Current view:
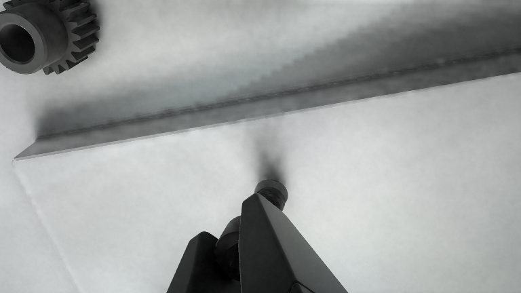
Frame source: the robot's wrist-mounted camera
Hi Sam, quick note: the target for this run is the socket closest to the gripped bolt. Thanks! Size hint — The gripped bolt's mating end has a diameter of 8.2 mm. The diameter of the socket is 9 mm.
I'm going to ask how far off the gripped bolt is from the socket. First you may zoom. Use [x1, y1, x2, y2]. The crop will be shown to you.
[230, 140, 330, 240]
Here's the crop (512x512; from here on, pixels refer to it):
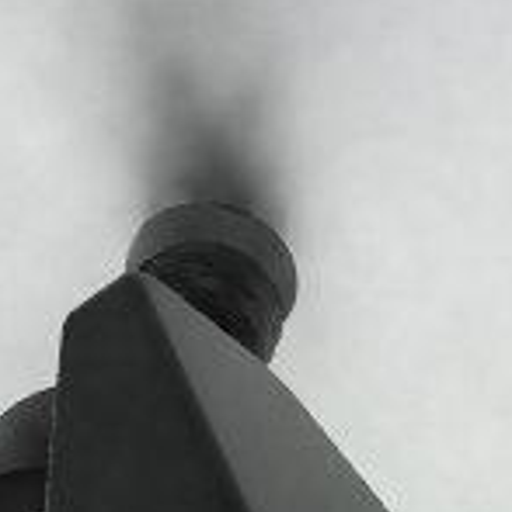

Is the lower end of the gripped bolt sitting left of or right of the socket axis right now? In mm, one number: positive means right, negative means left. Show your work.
Leading end at [206, 308], socket at [210, 277]
Gap along the axis ≈ 2.8 mm
Pushed straight in, it lands at [215, 279]
Its miss has a component of 4.8 px right
Scale that way ≈ 19.0 px/mm
Offset = 4.8 / 19.0 = 0.3 mm
Answer: 0.3

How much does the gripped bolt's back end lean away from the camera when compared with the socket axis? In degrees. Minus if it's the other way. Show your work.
If it were straight, the gripped bolt would be seen about 35° from end-on
It's seen about 28° from end-on
Its back end leans 35 - 28 = 7° toward the camera, so its leading end points away from the camera
Answer: -7

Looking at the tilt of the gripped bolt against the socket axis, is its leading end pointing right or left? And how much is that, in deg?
right, 4°
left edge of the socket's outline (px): [128, 252]
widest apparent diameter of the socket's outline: 171 px
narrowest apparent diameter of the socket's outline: 141 px
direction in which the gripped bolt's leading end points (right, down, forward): [0.22, -0.33, 0.92]
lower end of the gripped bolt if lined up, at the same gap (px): [202, 306]
